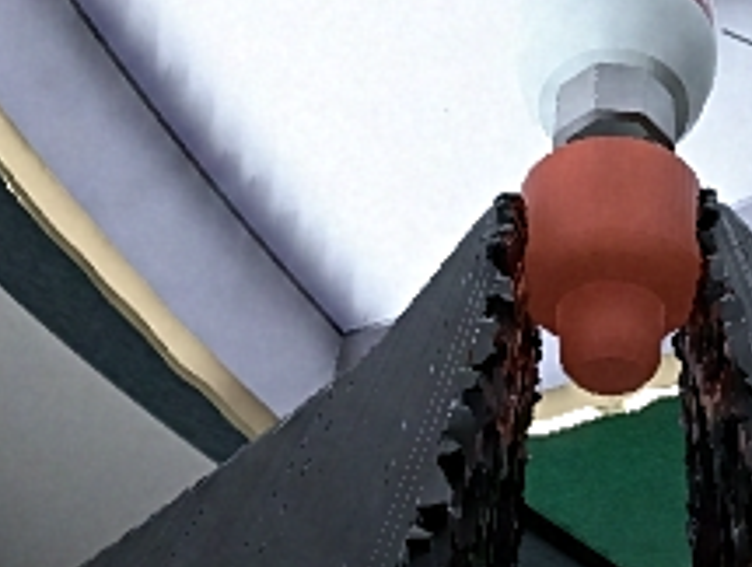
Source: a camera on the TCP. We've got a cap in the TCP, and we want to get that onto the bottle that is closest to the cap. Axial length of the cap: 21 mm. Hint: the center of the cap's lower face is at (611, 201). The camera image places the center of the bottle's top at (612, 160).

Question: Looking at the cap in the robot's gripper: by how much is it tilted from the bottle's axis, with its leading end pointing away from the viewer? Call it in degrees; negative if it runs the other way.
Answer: -6
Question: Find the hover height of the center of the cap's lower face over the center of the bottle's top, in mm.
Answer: 9.2 mm
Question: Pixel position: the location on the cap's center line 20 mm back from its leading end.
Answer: (610, 367)
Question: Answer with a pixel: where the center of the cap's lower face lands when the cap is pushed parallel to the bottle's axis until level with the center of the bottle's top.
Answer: (611, 145)
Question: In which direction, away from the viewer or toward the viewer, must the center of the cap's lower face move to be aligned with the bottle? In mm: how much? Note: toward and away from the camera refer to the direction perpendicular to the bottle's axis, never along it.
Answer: Away, 2.0 mm
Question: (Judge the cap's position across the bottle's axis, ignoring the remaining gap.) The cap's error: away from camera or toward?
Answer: Toward the camera.
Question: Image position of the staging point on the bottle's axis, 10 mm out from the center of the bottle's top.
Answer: (612, 221)
